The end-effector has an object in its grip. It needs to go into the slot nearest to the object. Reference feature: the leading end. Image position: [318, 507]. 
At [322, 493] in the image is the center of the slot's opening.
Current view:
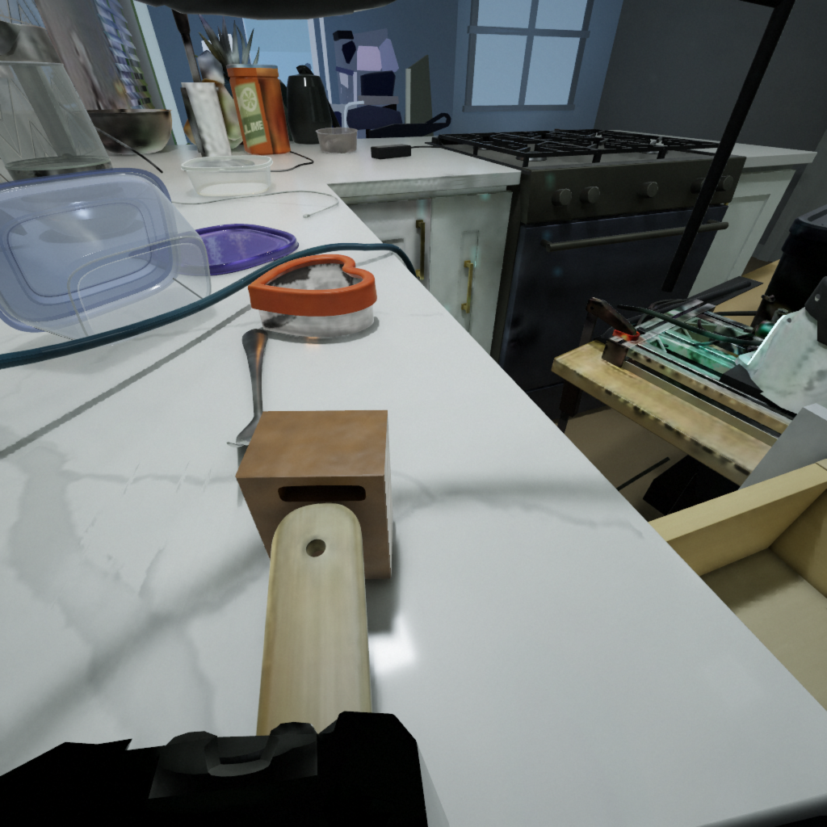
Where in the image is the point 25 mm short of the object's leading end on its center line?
[317, 575]

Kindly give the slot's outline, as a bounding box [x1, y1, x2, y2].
[277, 485, 366, 501]

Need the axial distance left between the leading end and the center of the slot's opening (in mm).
2.9

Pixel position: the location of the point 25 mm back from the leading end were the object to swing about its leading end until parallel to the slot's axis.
[304, 575]

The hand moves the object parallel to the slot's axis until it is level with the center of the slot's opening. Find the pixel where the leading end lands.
[319, 500]

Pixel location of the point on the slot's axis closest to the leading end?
[320, 500]

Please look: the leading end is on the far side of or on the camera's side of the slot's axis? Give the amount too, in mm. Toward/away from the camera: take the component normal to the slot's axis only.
4.0 mm to the far side

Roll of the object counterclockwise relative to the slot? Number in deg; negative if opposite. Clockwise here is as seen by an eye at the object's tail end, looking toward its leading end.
0
